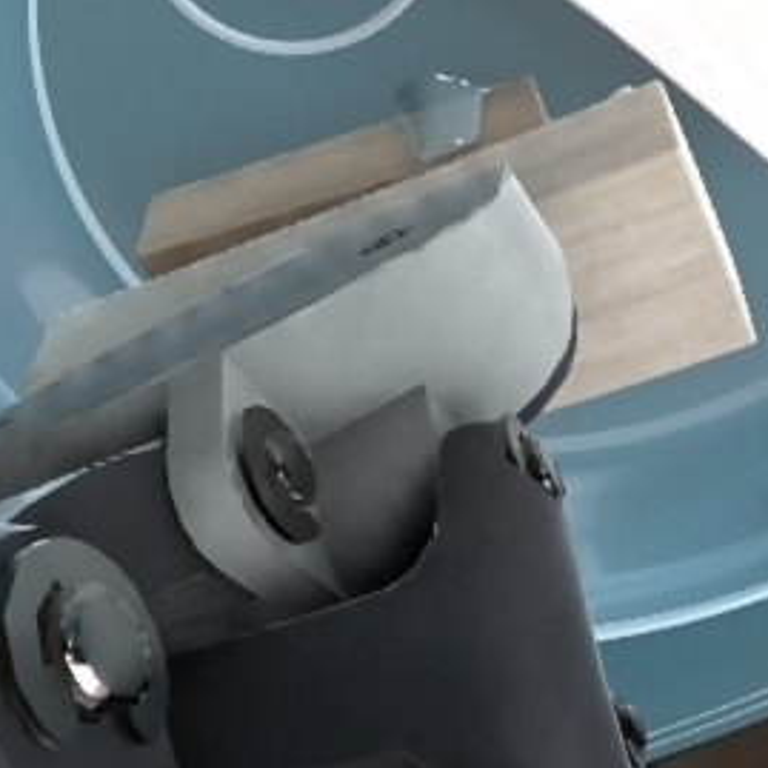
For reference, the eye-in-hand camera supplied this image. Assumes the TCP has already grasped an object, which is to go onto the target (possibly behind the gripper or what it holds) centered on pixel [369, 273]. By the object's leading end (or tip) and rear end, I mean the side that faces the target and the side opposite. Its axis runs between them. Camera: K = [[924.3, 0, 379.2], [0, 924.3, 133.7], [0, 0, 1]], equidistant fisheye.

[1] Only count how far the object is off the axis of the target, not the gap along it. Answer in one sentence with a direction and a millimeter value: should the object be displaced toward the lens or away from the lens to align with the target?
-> It should be displaced 3 mm away from the lens.
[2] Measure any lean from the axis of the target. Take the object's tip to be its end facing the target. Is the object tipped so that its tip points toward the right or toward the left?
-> Its tip points toward the right.
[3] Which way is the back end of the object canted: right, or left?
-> It's canted left.
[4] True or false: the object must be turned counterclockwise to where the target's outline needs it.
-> False
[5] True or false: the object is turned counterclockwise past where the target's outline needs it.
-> True
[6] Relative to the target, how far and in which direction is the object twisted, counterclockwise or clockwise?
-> It's twisted 9.7° counterclockwise.
